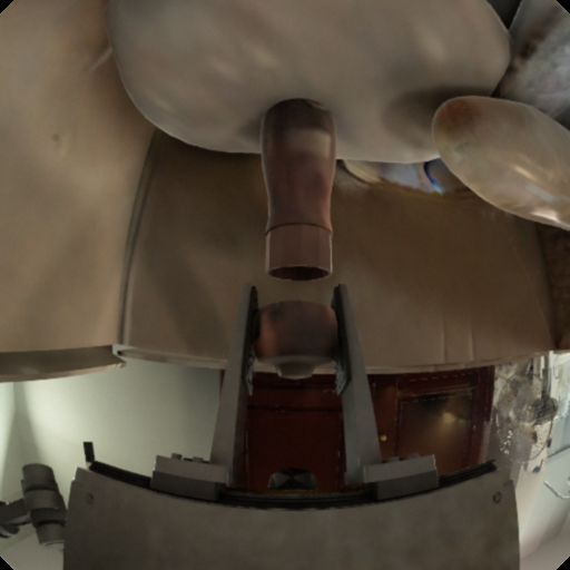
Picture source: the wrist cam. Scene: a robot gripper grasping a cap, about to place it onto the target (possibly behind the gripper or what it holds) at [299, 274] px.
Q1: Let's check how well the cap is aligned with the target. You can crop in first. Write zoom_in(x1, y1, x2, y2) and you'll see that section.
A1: zoom_in(210, 250, 390, 430)
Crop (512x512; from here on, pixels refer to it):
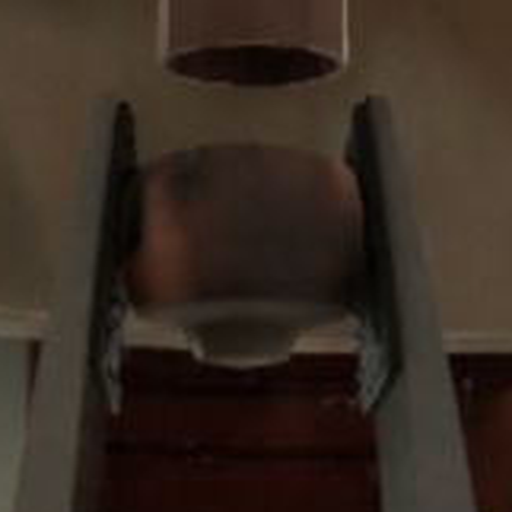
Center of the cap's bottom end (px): (243, 184)
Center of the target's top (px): (253, 67)
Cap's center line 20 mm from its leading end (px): (242, 298)
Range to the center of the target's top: 14.0 cm
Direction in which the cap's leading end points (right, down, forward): [0.02, -0.90, 0.43]
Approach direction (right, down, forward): [0.02, -0.98, 0.19]
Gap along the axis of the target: 21 mm
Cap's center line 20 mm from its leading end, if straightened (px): (241, 299)
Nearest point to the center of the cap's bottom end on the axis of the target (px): (252, 185)
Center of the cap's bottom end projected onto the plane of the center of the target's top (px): (244, 64)
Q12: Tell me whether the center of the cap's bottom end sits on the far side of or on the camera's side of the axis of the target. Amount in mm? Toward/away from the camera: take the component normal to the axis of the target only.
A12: Hard to tell from this view: probably between 4 mm to the camera's side and 7 mm to the far side. A closer look or another angle would help.
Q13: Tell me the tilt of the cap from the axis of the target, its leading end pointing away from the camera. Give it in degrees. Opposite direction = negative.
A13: +14
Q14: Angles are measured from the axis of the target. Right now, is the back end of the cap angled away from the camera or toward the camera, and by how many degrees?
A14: Toward the camera, 14 degrees
